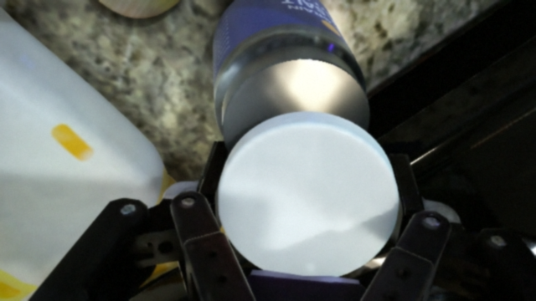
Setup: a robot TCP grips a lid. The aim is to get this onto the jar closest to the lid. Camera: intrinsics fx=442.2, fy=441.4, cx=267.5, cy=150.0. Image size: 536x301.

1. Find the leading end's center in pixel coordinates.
(306, 193)

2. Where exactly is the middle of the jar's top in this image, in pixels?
(297, 128)

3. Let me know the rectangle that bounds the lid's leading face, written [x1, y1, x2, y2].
[221, 110, 394, 263]

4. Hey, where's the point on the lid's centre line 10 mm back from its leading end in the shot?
(306, 207)

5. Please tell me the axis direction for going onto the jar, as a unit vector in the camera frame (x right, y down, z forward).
[-0.12, -0.59, 0.80]

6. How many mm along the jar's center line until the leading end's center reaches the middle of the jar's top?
18.1 mm

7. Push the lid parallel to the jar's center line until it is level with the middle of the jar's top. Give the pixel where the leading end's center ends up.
(298, 164)

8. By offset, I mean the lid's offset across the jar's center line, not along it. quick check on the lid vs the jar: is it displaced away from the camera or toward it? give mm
away from the camera, 17.3 mm

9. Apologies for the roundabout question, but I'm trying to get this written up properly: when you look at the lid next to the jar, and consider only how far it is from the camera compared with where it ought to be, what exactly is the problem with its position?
It's too far from the camera

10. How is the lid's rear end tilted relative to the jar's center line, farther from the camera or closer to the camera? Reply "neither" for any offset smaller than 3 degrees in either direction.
closer

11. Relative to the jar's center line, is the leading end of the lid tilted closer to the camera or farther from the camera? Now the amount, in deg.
15 degrees farther

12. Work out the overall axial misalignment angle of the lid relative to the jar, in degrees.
17
